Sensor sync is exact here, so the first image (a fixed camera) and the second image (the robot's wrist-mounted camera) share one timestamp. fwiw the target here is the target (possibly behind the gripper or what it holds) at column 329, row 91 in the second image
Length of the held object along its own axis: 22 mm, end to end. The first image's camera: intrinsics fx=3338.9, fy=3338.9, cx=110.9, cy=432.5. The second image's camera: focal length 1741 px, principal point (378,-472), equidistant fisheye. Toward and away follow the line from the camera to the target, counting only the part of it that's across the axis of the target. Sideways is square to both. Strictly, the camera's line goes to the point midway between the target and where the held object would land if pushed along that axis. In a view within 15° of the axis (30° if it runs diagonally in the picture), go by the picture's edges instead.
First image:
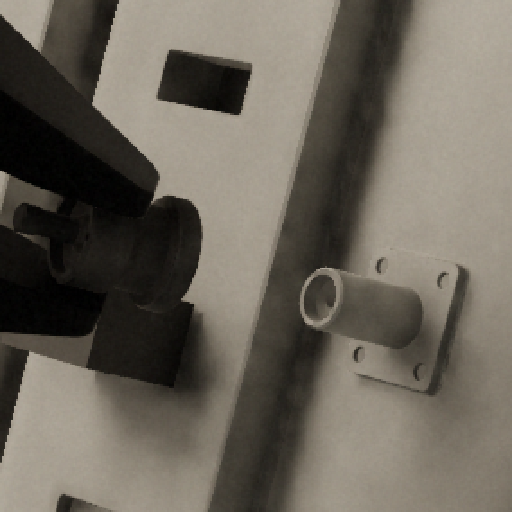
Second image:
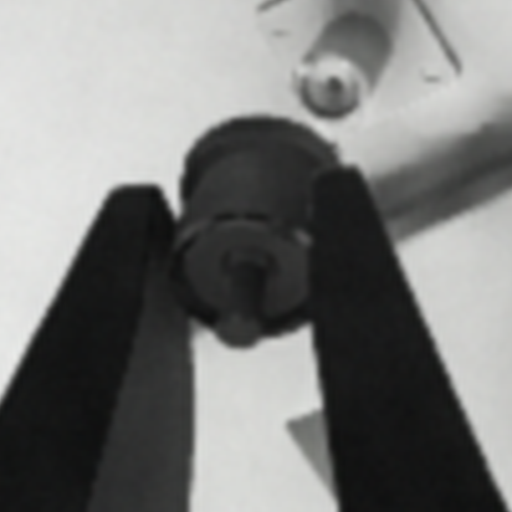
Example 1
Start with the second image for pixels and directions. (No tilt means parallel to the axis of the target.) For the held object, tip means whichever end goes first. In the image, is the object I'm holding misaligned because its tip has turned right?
No
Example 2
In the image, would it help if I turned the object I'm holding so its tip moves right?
Yes
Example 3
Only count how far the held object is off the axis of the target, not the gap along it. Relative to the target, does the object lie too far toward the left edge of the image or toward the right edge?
It lies too far toward the left edge.
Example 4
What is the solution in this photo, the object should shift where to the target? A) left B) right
B
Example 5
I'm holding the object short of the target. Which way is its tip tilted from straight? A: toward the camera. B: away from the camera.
A
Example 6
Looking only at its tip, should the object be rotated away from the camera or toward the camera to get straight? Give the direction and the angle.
Away from the camera, 7.2°
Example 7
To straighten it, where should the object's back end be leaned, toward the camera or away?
It should be leaned toward the camera.
